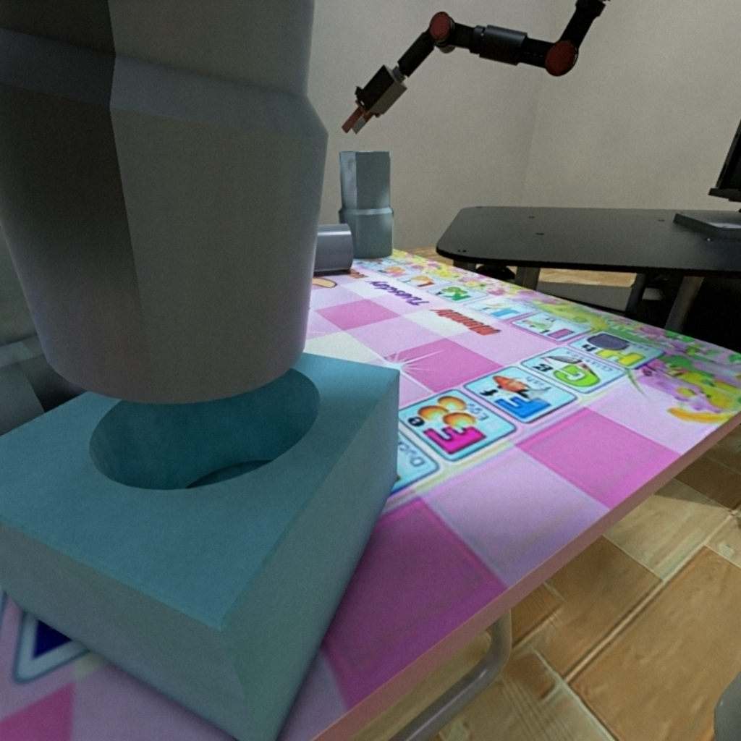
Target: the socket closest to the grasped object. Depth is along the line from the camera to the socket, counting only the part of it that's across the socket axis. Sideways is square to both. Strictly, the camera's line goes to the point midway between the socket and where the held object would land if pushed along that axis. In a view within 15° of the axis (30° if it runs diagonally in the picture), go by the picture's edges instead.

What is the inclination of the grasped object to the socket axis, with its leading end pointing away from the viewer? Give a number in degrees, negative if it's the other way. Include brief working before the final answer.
If it were straight, the grasped object would be seen about 70° from end-on
It's seen about 60° from end-on
Its upper end leans 70 - 60 = 10° toward the viewer, so its leading end points away from the viewer
=> 10
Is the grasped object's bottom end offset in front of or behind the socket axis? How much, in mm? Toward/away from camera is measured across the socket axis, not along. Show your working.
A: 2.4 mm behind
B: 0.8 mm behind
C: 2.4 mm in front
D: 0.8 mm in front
Leading end at (190, 328), socket at (214, 409)
Gap along the axis ≈ 20.6 mm
Pushed straight in, it lands at (212, 416)
Its miss has a component of 5.7 px toward the viewer
Scale that way ≈ 2.41 px/mm
Offset = 5.7 / 2.41 = 2.4 mm
=> C
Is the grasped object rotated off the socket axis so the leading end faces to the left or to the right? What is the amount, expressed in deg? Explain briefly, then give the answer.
Leading end at (190, 328)
30 mm back along its center line: (174, 152)
If it were straight, that would be at (143, 147)
The difference has a component of 29.6 px to the right
At about 7.33 px/mm, that's 29.6 / 7.33 = 4.0 mm
Its upper end leans asin(4.0 / 30) = 8° that way, so its leading end points to the left
=> 8° left
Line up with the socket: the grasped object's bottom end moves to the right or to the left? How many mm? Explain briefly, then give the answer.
Leading end at (190, 328), socket at (214, 409)
Gap along the axis ≈ 20.6 mm
Pushed straight in, it lands at (212, 416)
Its miss has a component of 2.7 px to the left
Scale that way ≈ 4.92 px/mm
Offset = 2.7 / 4.92 = 0.5 mm
=> 0.5 mm right
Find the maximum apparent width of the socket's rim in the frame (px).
237
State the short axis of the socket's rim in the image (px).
117
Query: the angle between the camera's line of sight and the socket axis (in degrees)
58
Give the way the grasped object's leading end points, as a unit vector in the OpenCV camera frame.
[-0.19, 0.81, 0.56]
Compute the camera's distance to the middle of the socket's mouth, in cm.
9.3 cm
